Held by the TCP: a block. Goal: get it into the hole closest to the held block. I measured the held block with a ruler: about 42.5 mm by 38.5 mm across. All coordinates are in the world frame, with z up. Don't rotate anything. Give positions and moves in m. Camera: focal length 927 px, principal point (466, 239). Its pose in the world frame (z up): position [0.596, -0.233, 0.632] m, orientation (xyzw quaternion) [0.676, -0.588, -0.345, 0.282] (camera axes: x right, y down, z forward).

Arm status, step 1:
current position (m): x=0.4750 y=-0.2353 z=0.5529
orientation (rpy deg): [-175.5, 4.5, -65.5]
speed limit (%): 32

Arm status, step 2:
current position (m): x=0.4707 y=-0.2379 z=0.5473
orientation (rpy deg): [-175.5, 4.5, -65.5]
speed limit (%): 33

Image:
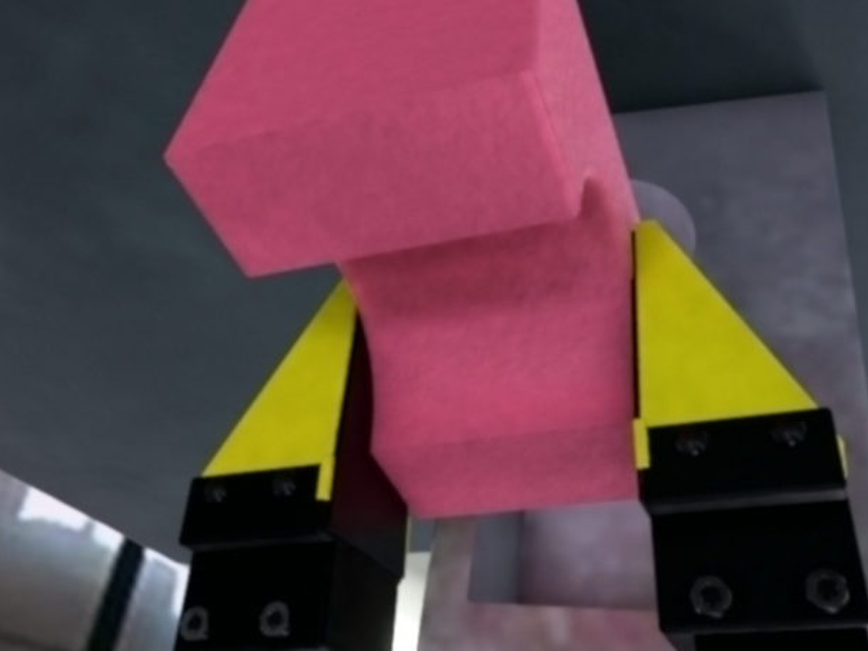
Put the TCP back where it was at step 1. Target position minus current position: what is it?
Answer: x=0.0043 y=0.0026 z=0.0056
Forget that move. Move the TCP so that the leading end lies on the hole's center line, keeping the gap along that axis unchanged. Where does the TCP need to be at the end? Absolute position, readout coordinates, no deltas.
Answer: x=0.4713 y=-0.2395 z=0.5496
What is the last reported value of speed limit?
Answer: 33%
